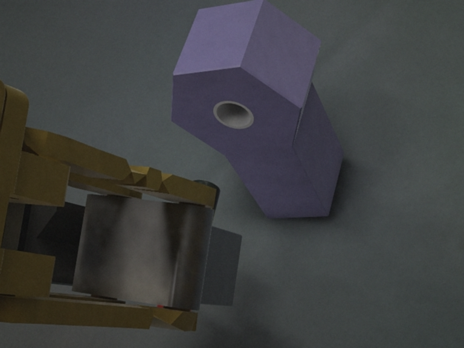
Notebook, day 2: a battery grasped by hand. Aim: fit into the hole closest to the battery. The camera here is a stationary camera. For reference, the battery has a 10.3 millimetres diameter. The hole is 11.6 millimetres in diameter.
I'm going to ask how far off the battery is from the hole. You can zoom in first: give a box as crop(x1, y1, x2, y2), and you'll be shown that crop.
crop(140, 50, 290, 200)
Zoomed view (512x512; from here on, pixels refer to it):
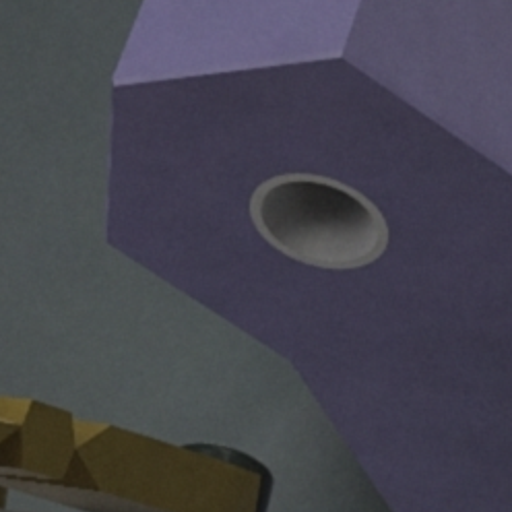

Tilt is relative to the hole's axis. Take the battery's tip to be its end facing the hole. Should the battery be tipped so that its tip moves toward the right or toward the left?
Its tip should move toward the right.

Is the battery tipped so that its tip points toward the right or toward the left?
Its tip points toward the left.

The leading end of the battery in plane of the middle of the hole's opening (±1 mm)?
no

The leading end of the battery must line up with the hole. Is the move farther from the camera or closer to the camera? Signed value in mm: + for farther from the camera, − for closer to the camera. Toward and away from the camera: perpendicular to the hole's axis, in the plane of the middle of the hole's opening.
-8

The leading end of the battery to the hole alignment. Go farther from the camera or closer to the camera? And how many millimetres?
closer, 8 mm
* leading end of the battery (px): x=223, y=457
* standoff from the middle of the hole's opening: 24 mm

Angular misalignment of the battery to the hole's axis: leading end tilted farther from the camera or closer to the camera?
closer

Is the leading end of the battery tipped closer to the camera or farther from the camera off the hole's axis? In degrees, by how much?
closer, 9°
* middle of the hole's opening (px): x=318, y=222

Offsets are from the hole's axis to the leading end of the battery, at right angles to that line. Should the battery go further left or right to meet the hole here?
right

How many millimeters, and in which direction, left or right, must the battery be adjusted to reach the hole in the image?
1 mm, right
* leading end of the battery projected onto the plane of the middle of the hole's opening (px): x=290, y=264
